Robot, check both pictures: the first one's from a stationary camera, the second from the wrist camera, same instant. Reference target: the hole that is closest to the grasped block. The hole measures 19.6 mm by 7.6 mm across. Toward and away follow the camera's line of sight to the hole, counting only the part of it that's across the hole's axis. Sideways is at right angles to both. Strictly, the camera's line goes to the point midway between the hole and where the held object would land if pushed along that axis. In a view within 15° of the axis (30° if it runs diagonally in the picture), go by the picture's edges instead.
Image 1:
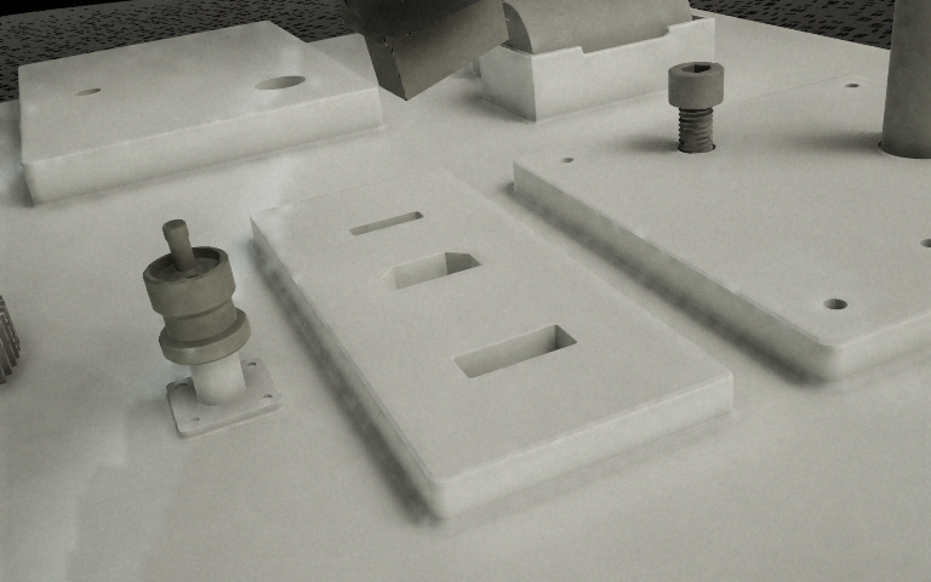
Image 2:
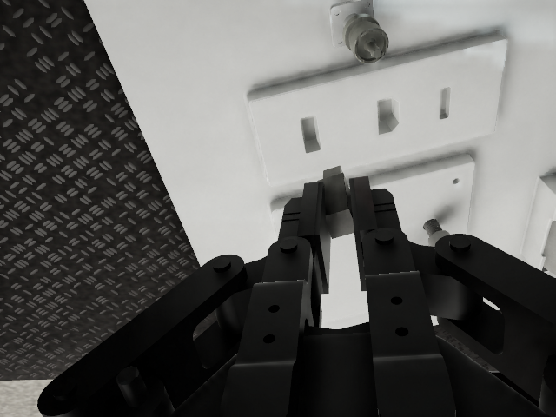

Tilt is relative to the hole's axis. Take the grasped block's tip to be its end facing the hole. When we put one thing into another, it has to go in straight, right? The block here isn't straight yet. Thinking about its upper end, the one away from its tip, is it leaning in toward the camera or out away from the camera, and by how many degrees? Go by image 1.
In toward the camera, 16.4 degrees.
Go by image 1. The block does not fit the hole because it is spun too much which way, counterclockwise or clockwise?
counterclockwise
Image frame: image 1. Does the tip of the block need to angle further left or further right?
Further left
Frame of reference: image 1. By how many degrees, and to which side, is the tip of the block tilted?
6.3° to the right
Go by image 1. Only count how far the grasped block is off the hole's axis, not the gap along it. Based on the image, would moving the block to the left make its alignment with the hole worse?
Yes
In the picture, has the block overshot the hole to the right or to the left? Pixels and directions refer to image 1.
It has overshot to the left.
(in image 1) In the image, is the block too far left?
Yes
